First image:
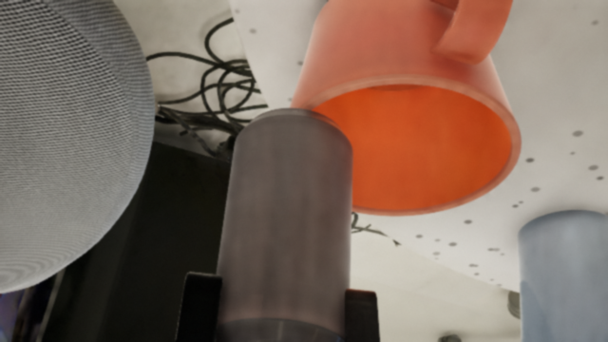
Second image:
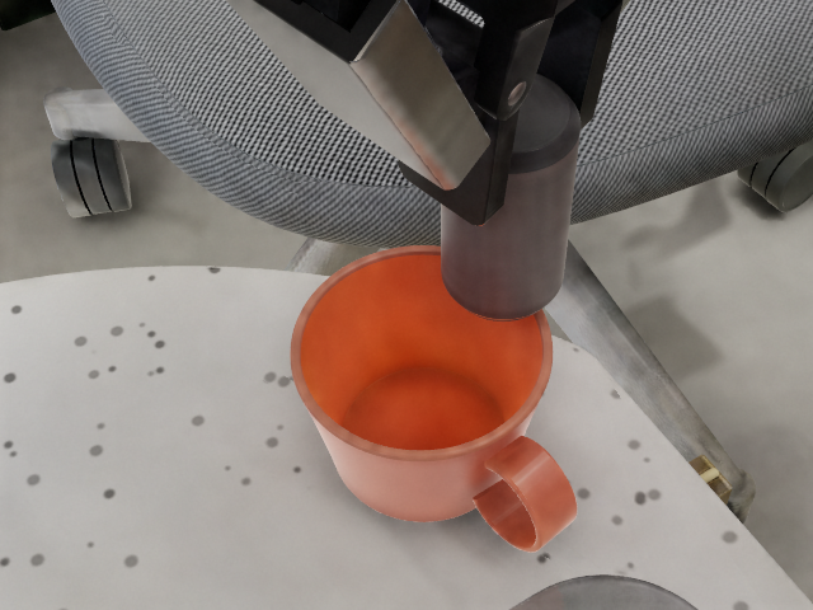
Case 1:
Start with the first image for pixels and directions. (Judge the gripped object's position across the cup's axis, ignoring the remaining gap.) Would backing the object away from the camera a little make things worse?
No
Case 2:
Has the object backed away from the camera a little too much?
No
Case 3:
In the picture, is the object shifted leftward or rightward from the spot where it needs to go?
It's shifted leftward.
